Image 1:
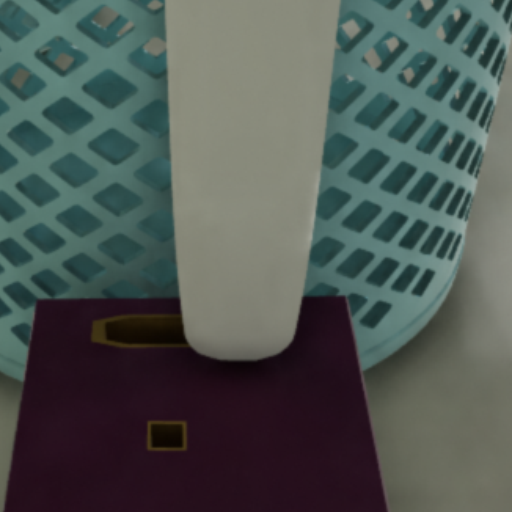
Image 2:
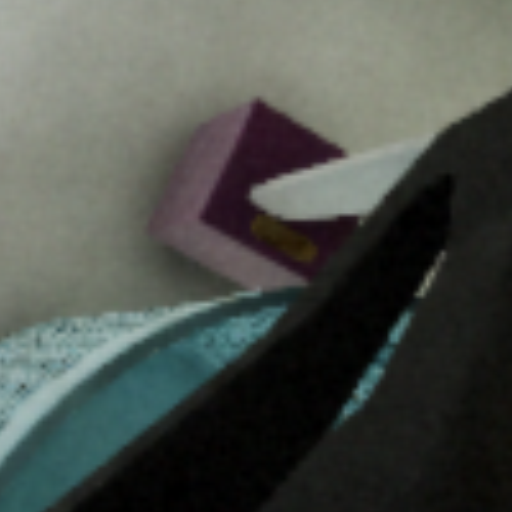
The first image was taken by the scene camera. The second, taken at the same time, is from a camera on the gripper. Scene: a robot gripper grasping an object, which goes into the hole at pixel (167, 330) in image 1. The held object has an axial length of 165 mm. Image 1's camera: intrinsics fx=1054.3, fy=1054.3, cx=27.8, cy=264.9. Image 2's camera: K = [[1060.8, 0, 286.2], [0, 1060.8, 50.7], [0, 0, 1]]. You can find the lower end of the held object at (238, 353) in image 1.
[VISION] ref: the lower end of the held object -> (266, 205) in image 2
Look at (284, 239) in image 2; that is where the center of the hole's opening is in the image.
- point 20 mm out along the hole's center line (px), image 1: (161, 144)
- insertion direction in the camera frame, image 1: [0.10, 0.78, 0.61]
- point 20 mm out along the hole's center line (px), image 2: (332, 232)
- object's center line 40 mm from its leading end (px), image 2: (367, 186)
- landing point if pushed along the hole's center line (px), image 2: (265, 205)
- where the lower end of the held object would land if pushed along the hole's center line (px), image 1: (238, 358)
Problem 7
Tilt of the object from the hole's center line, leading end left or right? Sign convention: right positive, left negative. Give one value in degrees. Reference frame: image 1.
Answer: 0
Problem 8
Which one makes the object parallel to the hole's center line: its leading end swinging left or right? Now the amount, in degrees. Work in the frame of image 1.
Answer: 0°
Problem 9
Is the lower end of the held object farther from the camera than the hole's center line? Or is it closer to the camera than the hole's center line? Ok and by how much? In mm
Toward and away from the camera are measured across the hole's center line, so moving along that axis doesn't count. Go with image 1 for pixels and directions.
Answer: closer, 4 mm
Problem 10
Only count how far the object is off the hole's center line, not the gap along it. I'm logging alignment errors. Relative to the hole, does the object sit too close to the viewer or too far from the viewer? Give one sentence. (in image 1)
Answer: It sits too close to the viewer.
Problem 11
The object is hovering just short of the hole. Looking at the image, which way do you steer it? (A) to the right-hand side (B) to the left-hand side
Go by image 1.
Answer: B
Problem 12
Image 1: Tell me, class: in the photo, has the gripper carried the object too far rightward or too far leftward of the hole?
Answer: It has carried it too far rightward.
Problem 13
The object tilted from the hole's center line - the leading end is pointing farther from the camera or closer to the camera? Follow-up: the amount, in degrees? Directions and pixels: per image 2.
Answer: 0°
